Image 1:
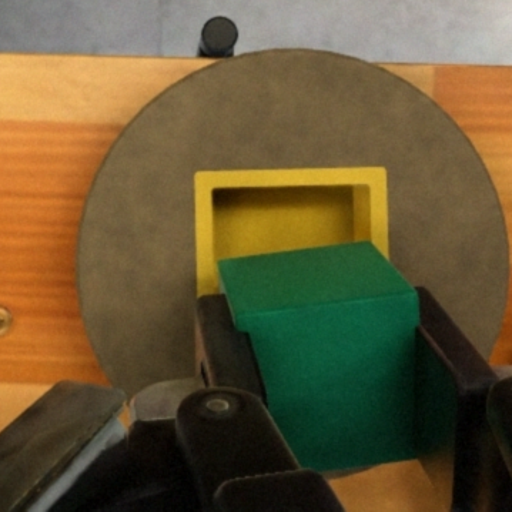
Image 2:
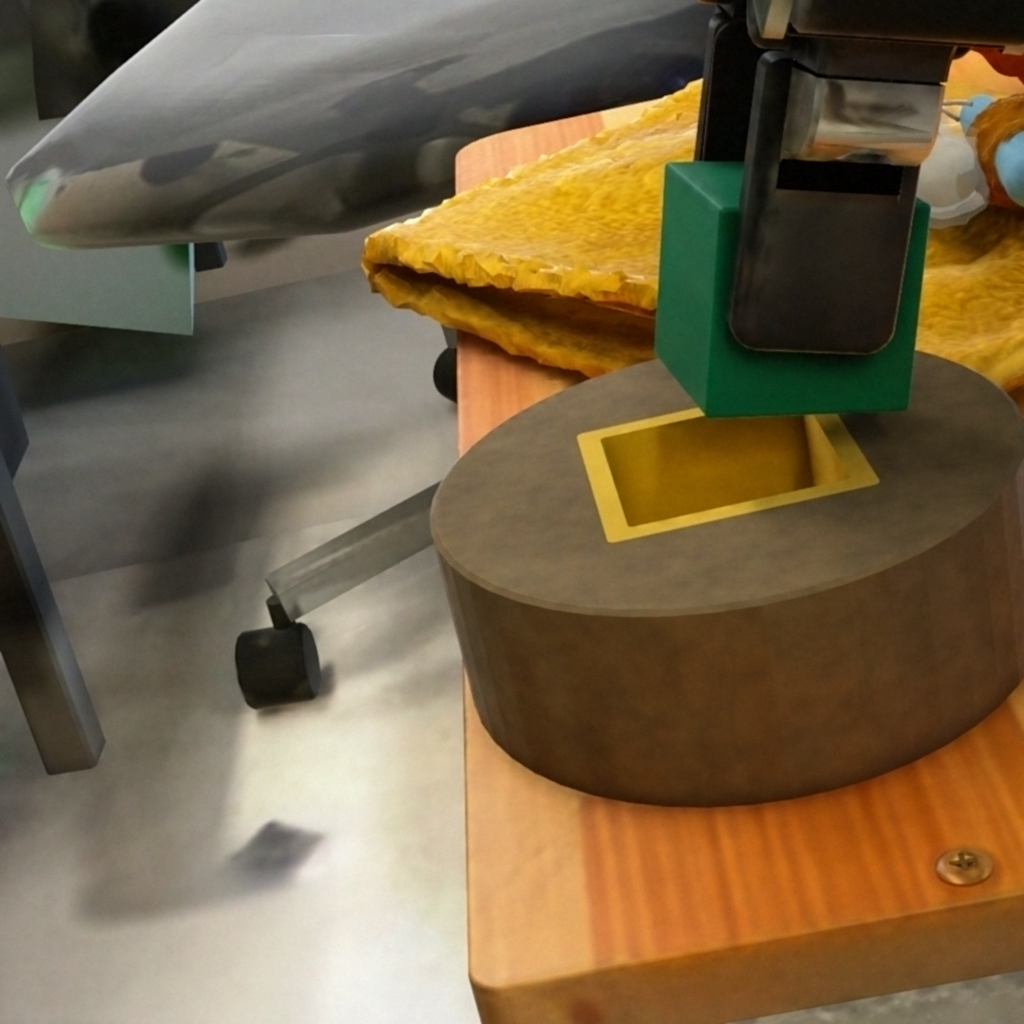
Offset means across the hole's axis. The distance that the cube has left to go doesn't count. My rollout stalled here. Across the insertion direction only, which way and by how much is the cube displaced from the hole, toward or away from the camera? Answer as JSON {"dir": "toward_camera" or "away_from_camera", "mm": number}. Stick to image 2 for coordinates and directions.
{"dir": "away_from_camera", "mm": 1}
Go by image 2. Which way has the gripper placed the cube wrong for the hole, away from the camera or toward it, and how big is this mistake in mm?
Away from the camera, 1 mm.
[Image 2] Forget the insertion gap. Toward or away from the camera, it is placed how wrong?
Too far away from the camera
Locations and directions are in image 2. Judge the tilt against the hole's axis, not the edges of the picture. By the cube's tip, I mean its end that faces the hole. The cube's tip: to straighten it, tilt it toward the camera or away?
Away, by 4°.
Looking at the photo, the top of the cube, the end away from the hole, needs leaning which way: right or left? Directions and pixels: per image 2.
left
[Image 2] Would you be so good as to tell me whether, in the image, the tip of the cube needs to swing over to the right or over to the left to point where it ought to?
It needs to swing 13° over to the right.
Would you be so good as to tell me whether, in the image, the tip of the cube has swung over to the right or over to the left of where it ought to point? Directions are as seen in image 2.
It has swung 13° over to the left.
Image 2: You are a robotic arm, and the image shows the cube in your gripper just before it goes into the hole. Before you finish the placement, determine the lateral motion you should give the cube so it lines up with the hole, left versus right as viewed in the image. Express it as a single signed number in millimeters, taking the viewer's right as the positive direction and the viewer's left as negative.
-10 mm
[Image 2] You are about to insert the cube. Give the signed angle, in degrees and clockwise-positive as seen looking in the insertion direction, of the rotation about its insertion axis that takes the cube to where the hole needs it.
+6°
